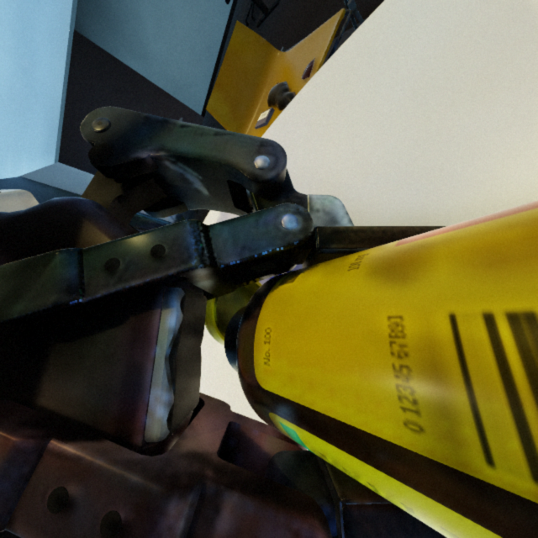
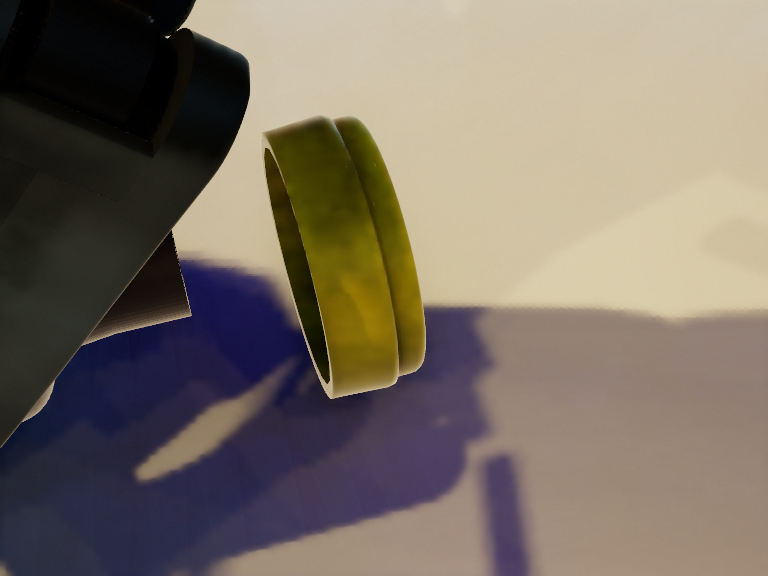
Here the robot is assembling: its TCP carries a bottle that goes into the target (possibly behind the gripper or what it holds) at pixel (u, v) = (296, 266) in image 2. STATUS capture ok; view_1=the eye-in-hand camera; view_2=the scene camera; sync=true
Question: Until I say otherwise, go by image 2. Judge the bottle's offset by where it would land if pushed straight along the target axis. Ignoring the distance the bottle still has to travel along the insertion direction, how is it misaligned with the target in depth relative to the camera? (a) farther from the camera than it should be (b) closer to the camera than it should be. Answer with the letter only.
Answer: a
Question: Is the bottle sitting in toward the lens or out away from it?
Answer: out
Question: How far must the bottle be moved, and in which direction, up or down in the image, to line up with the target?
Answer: 11.8 mm down
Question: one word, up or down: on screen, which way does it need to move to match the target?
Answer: down
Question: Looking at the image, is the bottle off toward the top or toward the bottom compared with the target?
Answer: It's off toward the top of the image.
